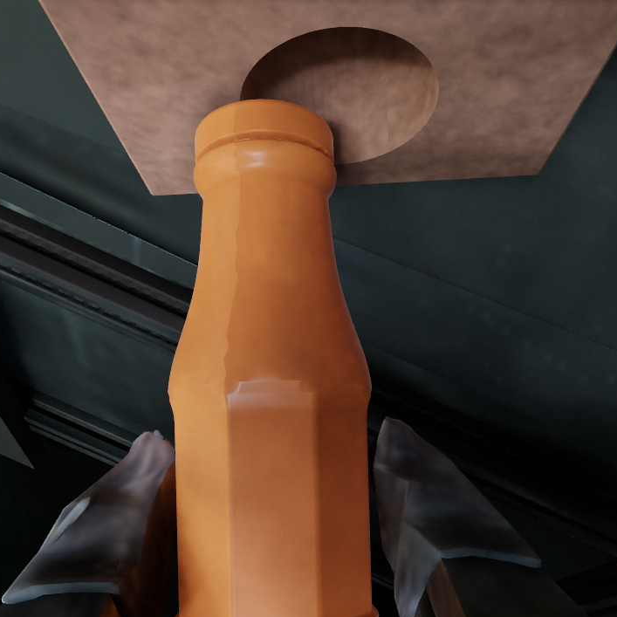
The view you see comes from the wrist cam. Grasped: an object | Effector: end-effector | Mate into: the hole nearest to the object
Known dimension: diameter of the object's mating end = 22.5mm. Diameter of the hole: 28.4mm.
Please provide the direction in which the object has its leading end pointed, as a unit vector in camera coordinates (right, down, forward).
[-0.03, -1.00, 0.01]

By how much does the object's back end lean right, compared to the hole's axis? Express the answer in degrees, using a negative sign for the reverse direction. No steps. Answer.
0

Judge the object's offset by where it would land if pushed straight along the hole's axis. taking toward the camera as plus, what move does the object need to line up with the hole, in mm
+1.3 mm

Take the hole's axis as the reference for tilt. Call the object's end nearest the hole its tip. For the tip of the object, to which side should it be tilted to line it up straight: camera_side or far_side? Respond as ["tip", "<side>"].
["tip", "far_side"]

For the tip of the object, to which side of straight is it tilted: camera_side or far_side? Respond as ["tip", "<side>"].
["tip", "camera_side"]

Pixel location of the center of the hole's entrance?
x=338, y=107

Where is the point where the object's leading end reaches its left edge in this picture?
x=195, y=139

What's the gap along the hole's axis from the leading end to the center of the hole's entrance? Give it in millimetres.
3.4 mm

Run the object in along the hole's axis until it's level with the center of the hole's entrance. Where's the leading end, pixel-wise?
x=263, y=116

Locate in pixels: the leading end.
x=264, y=137

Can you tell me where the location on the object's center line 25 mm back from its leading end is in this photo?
x=268, y=307

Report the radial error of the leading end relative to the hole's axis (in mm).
11.0 mm
